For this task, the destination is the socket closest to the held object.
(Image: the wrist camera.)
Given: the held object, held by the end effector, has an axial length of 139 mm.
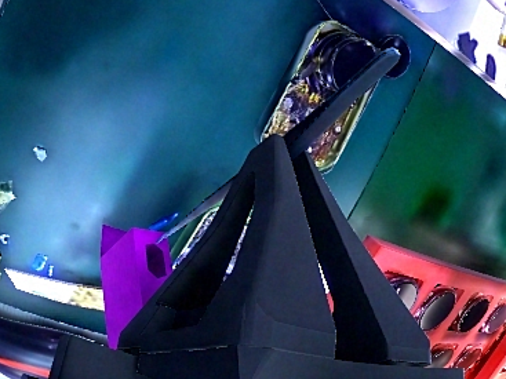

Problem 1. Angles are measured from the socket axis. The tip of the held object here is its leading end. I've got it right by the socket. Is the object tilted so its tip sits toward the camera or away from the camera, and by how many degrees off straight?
Tip away from the camera, 2°
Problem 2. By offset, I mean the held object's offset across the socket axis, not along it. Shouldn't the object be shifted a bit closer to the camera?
Yes
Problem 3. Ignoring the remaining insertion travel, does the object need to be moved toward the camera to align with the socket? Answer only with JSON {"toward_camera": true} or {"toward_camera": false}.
{"toward_camera": true}
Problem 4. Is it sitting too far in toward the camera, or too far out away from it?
Too far out away from it
